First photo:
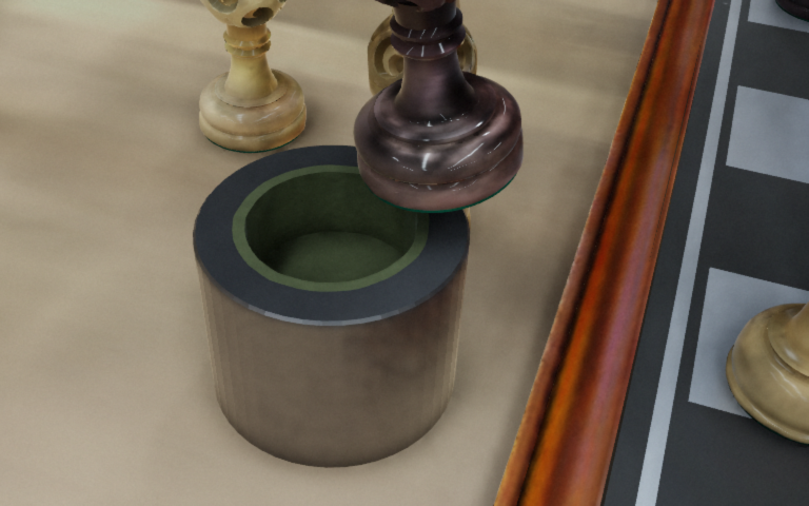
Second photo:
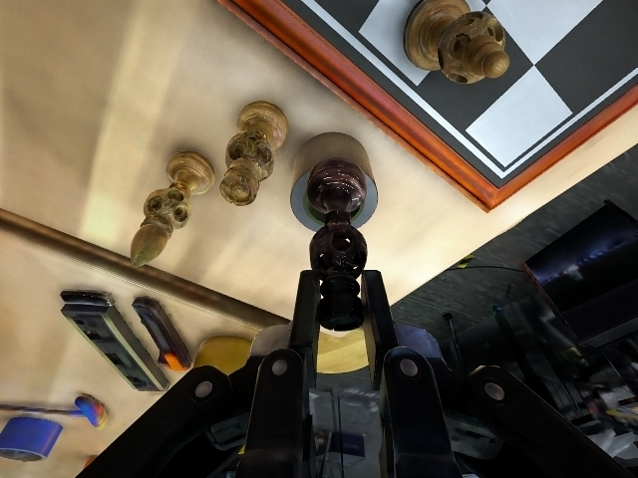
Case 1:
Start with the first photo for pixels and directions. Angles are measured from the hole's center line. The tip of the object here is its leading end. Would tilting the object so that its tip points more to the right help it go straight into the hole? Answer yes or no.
no
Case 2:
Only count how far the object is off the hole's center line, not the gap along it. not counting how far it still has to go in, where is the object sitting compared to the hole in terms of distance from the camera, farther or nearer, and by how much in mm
farther, 6 mm
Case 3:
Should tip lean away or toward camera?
toward
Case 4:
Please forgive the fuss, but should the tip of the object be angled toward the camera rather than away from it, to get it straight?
Yes
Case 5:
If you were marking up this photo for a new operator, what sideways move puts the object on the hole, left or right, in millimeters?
Left, 20 mm
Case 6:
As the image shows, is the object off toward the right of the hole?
Yes
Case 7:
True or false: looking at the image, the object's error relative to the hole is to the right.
True
